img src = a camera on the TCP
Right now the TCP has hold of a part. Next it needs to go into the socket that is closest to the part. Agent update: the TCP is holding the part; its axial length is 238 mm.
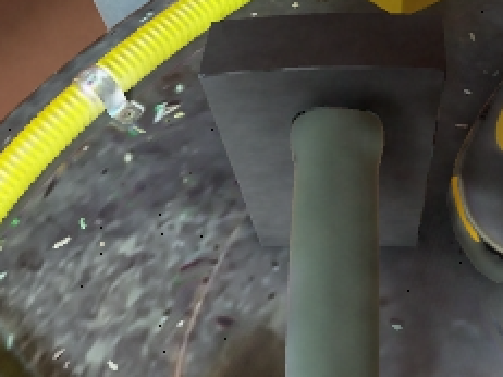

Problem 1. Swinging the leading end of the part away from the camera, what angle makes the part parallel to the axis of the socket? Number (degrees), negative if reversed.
0

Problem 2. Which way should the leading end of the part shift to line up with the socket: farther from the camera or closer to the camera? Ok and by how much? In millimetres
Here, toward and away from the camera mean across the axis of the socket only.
15.5 mm farther

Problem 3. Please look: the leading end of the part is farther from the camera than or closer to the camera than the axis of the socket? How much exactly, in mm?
15.5 mm closer
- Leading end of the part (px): [338, 126]
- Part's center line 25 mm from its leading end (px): [335, 195]
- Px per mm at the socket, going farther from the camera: 1.9
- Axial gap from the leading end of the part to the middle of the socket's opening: 11.7 mm
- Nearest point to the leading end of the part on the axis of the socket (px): [335, 156]
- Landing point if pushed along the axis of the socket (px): [339, 97]
